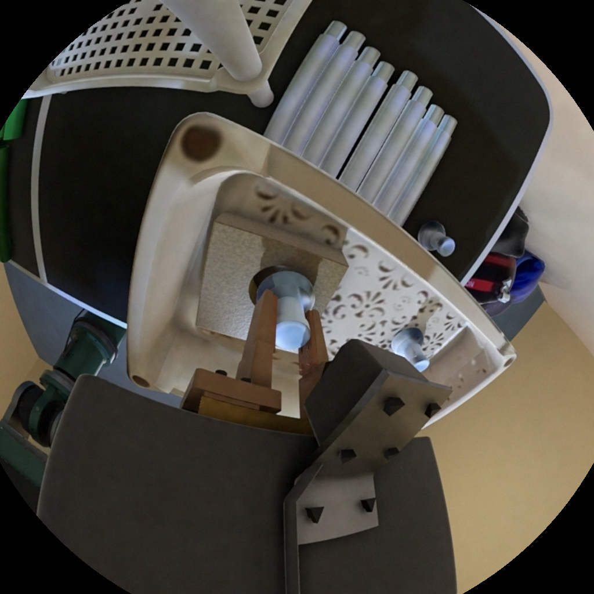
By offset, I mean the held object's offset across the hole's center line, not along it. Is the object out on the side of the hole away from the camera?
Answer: No
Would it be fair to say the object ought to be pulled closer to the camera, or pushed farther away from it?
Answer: pushed
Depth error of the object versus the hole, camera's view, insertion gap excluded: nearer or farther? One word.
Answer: nearer
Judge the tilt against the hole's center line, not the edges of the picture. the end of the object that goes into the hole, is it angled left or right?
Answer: left
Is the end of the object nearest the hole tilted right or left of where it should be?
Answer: left
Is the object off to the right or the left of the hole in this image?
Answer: The right
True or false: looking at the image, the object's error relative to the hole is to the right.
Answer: True
